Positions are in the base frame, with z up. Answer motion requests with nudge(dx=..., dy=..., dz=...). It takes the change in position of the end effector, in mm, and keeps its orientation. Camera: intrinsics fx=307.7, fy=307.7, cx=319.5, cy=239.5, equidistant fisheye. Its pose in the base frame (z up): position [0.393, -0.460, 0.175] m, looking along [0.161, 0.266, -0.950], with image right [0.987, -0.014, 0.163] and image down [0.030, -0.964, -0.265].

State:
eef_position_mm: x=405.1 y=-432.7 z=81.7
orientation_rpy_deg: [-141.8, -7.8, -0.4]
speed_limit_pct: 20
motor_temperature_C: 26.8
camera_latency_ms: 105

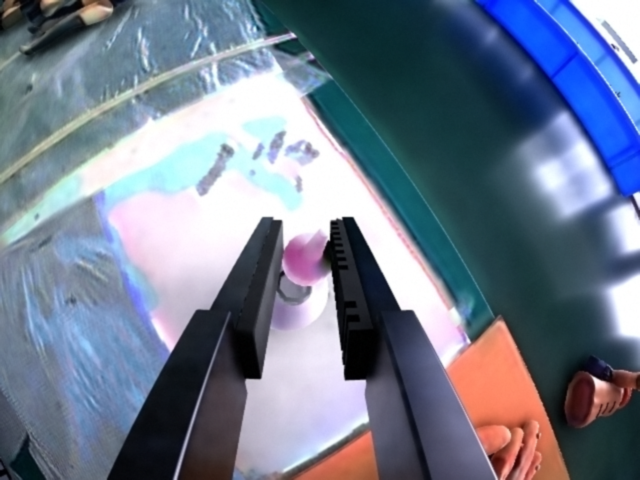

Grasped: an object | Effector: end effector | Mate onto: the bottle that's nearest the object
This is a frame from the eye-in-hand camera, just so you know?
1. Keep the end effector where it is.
nudge(dx=0.0, dy=0.0, dz=0.0)
